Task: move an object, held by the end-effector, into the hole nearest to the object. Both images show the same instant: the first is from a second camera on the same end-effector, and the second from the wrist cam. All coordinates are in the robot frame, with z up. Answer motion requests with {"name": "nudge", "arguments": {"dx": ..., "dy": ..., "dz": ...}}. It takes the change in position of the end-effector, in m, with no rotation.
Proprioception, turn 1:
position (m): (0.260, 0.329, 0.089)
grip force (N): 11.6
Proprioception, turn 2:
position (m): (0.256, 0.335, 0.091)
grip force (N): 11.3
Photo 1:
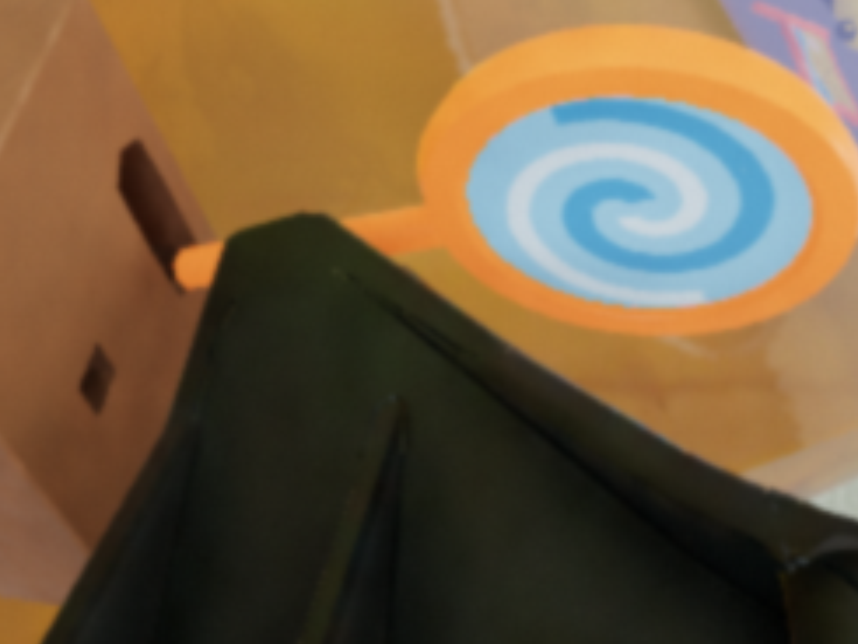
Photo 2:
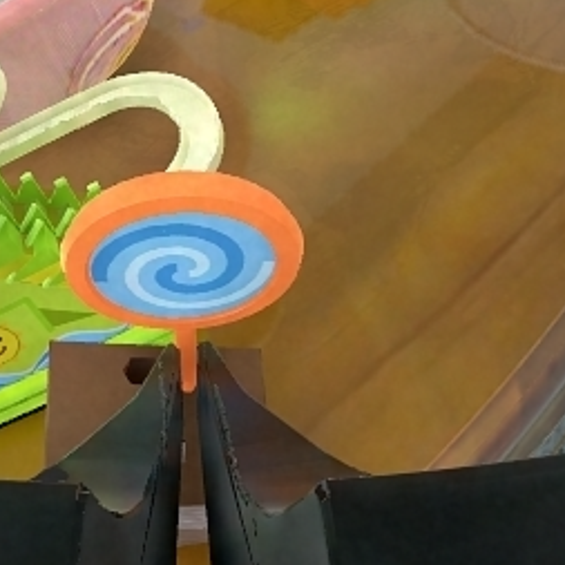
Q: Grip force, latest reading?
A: 11.3 N
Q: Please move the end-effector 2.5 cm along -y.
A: {"name": "nudge", "arguments": {"dx": 0.000, "dy": -0.025, "dz": 0.000}}
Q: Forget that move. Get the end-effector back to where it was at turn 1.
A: {"name": "nudge", "arguments": {"dx": 0.004, "dy": -0.006, "dz": -0.002}}
